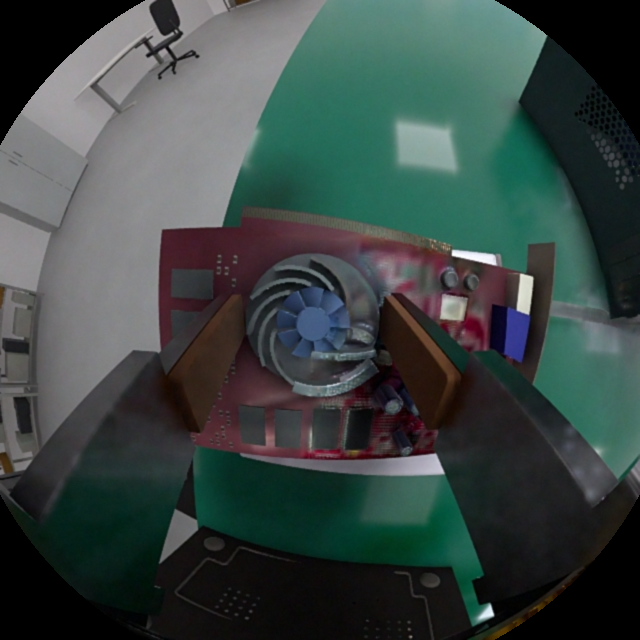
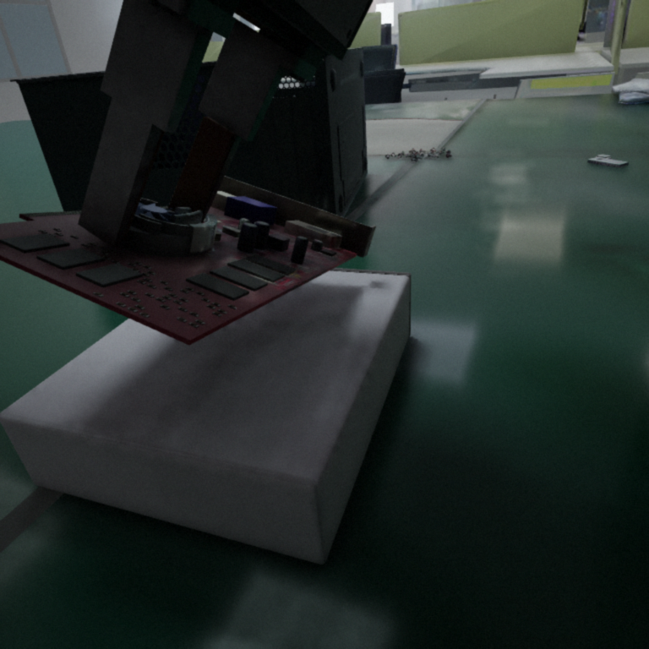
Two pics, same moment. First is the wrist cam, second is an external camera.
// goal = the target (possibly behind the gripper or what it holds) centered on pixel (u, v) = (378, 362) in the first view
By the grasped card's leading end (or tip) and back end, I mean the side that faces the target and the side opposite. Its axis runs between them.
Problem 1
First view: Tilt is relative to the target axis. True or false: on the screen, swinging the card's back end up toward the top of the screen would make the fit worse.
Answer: False
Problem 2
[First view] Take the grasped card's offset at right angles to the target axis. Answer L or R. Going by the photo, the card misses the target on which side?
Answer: L
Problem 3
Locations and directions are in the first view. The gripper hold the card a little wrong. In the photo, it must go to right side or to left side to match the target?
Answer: Right side
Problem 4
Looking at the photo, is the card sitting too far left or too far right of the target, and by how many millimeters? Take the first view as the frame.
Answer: Too far left, 6.9 mm
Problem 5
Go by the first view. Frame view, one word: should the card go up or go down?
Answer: down
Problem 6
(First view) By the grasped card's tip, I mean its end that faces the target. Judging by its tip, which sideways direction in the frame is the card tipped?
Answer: Left
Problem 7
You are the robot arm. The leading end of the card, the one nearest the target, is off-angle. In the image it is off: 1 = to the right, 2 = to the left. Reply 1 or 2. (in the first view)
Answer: 2
